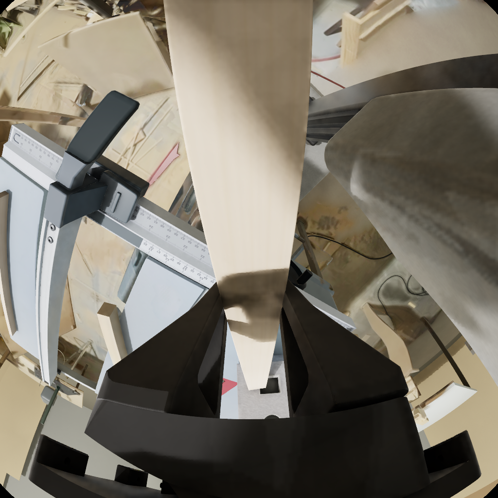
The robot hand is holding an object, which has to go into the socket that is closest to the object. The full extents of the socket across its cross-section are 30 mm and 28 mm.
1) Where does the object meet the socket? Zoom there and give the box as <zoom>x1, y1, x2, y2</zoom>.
<zoom>200, 320, 300, 420</zoom>
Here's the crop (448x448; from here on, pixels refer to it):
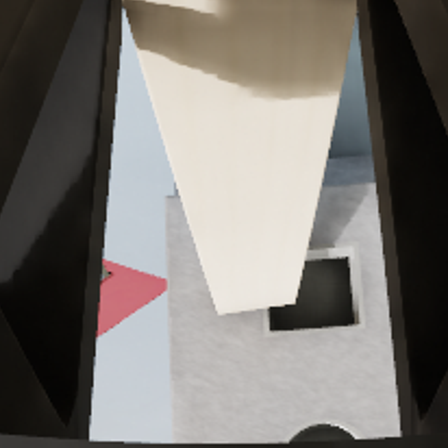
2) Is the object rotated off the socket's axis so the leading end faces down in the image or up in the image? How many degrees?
down, 1°
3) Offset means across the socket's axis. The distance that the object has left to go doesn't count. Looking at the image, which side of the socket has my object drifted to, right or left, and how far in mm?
Left, 20 mm
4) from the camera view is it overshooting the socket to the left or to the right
to the left
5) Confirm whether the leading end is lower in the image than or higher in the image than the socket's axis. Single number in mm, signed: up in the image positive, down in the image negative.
5
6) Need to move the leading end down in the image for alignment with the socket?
yes
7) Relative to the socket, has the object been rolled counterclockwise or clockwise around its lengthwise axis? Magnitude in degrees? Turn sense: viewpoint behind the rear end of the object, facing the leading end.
counterclockwise, 6°
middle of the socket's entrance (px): (312, 289)
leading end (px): (251, 275)
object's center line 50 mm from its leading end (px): (249, 250)
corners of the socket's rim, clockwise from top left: (264, 253), (353, 246), (360, 324), (269, 331)
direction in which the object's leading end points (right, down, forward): [0.04, 0.66, 0.75]
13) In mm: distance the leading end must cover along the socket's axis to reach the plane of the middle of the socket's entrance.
Hard to tell when looking along the axis: about 0 to 19 mm. A look from the side would help.
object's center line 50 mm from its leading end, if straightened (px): (247, 253)
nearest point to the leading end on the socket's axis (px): (312, 289)
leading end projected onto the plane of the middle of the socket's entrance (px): (251, 276)
